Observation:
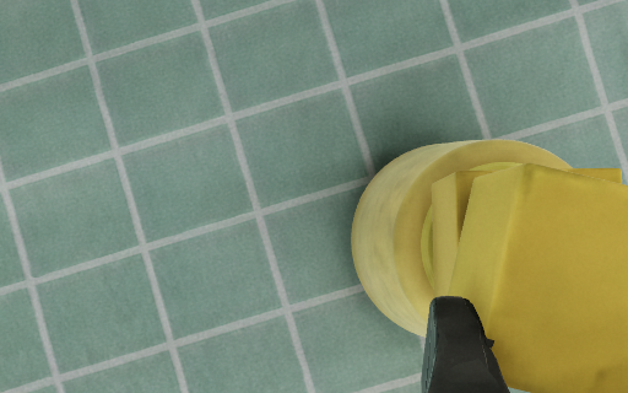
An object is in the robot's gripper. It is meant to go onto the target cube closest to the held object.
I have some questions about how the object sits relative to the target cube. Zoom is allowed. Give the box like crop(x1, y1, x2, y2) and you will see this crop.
crop(308, 73, 628, 393)
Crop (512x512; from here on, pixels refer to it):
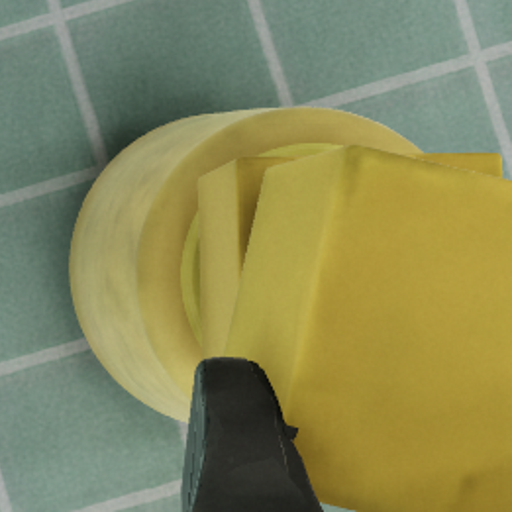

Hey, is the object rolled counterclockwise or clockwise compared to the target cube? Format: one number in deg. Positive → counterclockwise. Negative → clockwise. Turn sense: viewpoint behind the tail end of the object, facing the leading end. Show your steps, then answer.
Across its leading end, its midline runs from (338, 457) to (396, 196)
Matched to the target cube, that would run from (371, 460) to (364, 193)
So it's rolled about 14° clockwise
Final answer: -14

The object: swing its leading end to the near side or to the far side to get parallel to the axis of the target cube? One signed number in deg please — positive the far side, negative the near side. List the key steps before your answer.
Leading end at (367, 326)
30 mm back along its center line: (468, 352)
If it were straight, that would be at (462, 347)
The difference has a component of 7.6 px to the far side
At about 10.24 px/mm, that's 7.6 / 10.24 = 0.7 mm
Its tail end leans asin(0.7 / 30) = 1° that way, so its leading end points to the near side
Final answer: 1

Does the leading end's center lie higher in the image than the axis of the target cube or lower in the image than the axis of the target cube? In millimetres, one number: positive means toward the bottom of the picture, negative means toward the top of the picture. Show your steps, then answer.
Leading end at (367, 326), target cube at (374, 284)
Gap along the axis ≈ 1.6 mm
Pushed straight on, it lands at (363, 325)
Its miss has a component of 42.2 px toward the bottom of the picture
Scale that way ≈ 7.7 px/mm
Offset = 42.2 / 7.7 = 5.5 mm
Final answer: 5.5

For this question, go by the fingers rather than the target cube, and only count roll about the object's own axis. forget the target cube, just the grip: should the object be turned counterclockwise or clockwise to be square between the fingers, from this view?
counterclockwise

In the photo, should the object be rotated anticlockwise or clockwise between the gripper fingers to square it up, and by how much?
It should be rotated 12° anticlockwise between the fingers.
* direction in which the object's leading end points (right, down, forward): [0.01, 0.04, 1.00]
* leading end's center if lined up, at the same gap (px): (378, 284)
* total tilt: 2 degrees
